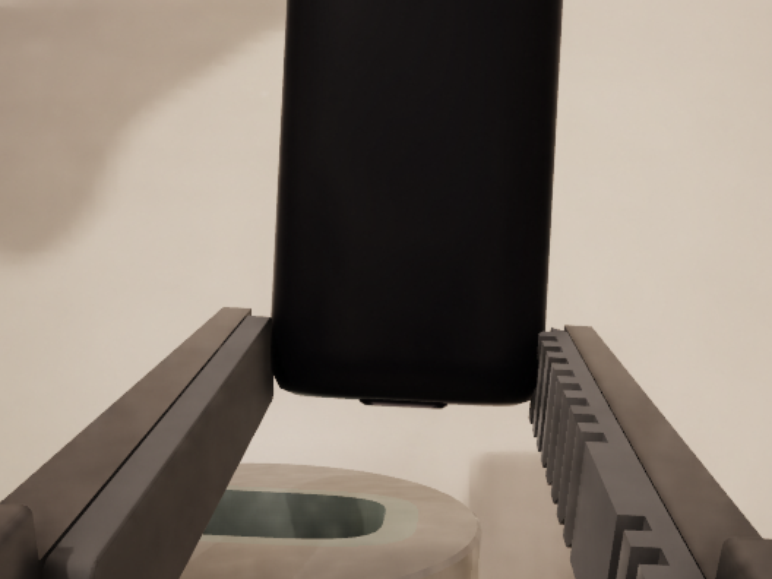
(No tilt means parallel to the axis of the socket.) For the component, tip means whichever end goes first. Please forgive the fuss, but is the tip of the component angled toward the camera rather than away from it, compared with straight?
Yes

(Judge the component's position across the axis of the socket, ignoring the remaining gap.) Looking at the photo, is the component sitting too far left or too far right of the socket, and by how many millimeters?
Too far right, 21.3 mm
